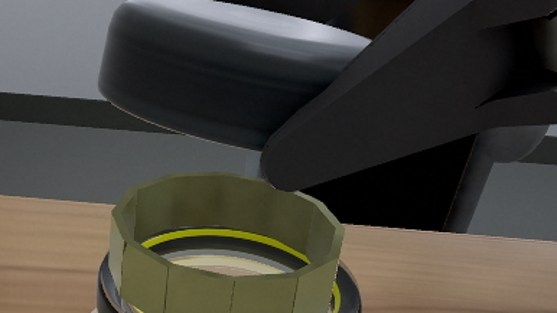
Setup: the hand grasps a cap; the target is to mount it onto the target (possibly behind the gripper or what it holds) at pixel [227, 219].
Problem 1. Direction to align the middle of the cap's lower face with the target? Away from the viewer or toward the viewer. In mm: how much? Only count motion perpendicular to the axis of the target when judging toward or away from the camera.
0 mm
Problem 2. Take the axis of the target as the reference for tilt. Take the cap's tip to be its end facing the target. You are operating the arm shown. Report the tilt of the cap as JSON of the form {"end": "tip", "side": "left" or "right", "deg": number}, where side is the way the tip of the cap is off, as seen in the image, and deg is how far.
{"end": "tip", "side": "left", "deg": 6}
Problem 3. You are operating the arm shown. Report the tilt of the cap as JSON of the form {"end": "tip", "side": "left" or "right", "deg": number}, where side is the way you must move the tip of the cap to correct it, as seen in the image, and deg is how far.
{"end": "tip", "side": "right", "deg": 6}
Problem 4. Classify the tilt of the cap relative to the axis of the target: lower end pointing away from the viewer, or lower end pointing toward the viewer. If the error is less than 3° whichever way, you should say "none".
Toward
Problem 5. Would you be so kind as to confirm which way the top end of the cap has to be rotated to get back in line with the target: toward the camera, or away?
Toward
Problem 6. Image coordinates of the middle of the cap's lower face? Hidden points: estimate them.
(238, 114)
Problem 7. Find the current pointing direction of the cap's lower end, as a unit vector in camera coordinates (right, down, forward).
[-0.18, 0.91, 0.36]
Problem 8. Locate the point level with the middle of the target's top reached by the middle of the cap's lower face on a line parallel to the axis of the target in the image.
(225, 220)
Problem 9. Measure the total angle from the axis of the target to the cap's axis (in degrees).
11°
